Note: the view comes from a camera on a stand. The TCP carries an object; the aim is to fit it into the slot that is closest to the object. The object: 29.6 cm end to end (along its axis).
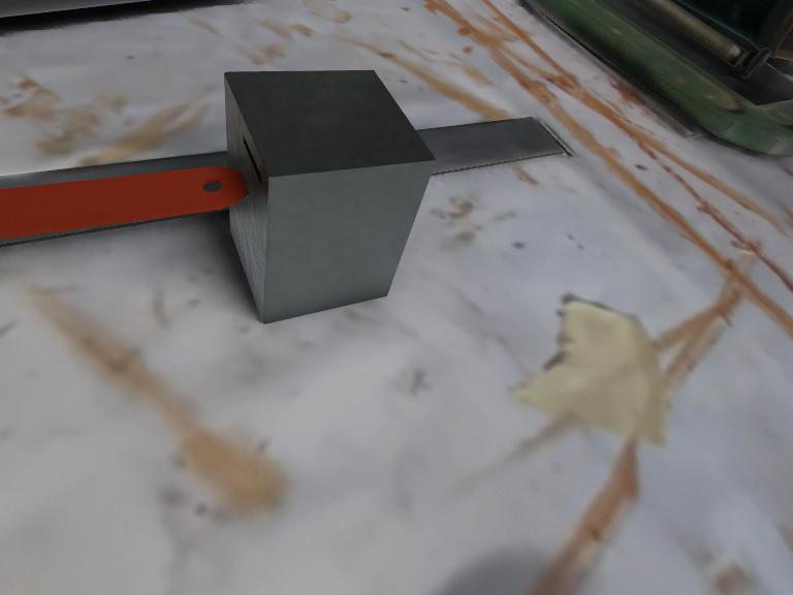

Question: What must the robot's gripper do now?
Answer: Tilt the object's tail end 5 degrees toward the viewer, pivoting on its leading end. Shift the object 5 mm toward the top of the picture and 3 mm toward the viewer. Then slide it straight in.
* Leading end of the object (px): x=245, y=183
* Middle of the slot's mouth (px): x=252, y=159
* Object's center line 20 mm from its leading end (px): x=145, y=195
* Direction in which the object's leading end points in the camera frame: [0.92, -0.20, 0.34]
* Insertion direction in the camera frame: [0.88, -0.21, 0.42]
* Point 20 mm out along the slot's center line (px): x=149, y=168
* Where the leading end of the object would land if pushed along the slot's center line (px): x=253, y=182
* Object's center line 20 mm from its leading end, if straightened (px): x=145, y=193
